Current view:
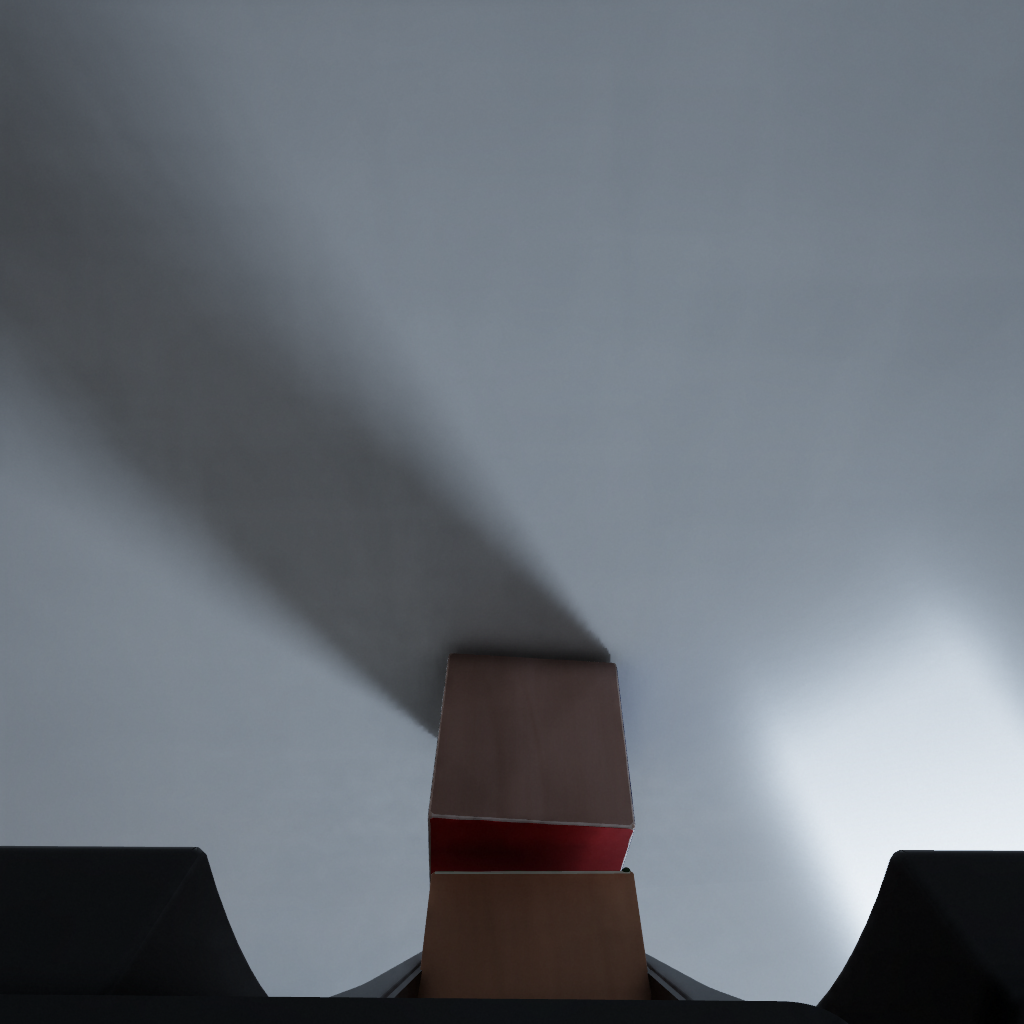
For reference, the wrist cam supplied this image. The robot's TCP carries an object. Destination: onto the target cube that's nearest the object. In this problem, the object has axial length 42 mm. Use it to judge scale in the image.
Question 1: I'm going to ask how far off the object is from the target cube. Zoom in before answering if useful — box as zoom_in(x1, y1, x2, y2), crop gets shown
zoom_in(370, 664, 730, 1024)
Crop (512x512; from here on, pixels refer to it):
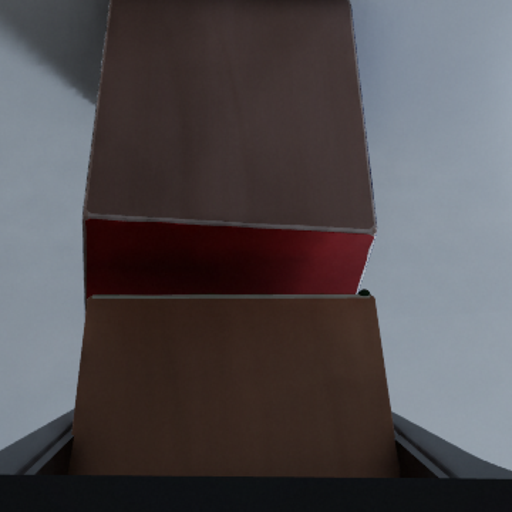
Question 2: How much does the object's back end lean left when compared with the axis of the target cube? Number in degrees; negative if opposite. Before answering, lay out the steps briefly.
Leading end at (231, 369)
10 mm back along its center line: (232, 443)
If it were straight, that would be at (231, 448)
The difference has a component of 1.1 px right
At about 7.36 px/mm, that's 1.1 / 7.36 = 0.1 mm
Its back end leans asin(0.1 / 10) = 1° that way, so its leading end points left
Final answer: -1
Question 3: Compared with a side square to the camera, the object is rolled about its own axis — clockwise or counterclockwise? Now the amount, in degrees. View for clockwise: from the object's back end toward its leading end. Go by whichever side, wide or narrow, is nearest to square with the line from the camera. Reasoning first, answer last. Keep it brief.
Across its leading end, its midline runs from (98, 370) to (366, 369)
Square to the camera, that would run from (98, 370) to (366, 369)
So it's rolled about 0°
Final answer: 0°
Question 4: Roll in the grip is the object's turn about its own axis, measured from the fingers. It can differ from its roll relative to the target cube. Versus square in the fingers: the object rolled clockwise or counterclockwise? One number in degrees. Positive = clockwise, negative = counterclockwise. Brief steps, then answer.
Across its leading end, its midline runs from (98, 370) to (366, 369)
Square in the fingers, that would run from (98, 369) to (366, 370)
So it's rolled about 1° counterclockwise
Final answer: -1
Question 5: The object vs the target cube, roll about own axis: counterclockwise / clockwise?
Counterclockwise
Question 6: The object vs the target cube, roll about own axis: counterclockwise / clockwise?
Counterclockwise
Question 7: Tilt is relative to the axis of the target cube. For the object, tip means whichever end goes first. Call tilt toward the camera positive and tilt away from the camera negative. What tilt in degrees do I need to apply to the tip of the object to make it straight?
+8°
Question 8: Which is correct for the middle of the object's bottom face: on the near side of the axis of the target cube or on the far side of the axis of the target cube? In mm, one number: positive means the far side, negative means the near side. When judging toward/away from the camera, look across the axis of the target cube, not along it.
+5.8
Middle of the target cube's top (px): (220, 296)
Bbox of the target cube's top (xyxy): [80, 215, 379, 364]
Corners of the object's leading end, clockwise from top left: (87, 286), (374, 285), (359, 443), (107, 443)
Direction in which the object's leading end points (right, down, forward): [0.01, -0.50, 0.87]
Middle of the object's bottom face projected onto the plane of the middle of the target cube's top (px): (232, 315)
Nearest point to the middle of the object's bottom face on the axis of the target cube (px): (219, 351)
